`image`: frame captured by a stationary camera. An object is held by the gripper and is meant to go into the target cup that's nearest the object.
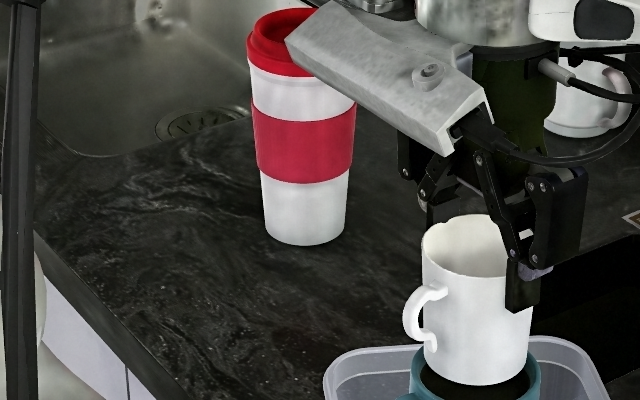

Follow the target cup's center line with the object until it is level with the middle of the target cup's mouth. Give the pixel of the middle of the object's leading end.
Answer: [474, 355]
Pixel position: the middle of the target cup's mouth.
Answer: [475, 368]
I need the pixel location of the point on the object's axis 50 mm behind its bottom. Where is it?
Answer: [478, 289]
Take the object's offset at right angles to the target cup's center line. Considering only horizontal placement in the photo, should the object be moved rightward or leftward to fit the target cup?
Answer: It should be moved rightward.
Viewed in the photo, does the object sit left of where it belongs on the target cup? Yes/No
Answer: Yes
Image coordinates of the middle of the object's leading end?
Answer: [474, 354]
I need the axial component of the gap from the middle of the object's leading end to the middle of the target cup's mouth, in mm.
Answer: 1.2 mm
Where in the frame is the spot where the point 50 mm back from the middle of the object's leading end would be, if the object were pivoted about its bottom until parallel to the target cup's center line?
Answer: [479, 289]
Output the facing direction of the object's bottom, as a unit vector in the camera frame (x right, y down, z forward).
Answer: [0.01, 0.86, 0.51]
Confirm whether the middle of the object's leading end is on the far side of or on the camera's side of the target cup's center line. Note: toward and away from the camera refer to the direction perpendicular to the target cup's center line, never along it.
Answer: Far side
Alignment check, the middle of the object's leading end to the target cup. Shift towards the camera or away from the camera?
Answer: Towards
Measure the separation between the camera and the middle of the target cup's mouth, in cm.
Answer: 90.2 cm
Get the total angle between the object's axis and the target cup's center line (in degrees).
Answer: 1°
